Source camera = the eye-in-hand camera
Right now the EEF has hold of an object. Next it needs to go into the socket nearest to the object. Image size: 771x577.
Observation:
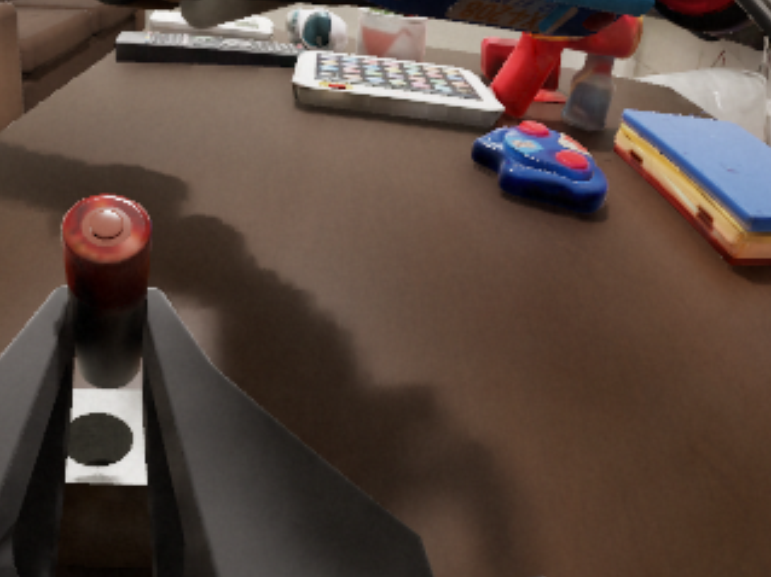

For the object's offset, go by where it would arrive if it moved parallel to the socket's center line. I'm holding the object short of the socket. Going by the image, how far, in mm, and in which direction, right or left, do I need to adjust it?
3.5 mm, left

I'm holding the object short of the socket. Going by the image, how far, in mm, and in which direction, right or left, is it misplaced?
3.5 mm, right

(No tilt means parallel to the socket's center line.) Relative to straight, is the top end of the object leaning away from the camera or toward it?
It leans 21.0 degrees toward the camera.

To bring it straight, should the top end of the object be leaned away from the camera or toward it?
Lean it 21.0 degrees away from the camera.

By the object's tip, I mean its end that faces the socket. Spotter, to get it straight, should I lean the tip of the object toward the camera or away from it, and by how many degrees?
Toward the camera, 21.0°
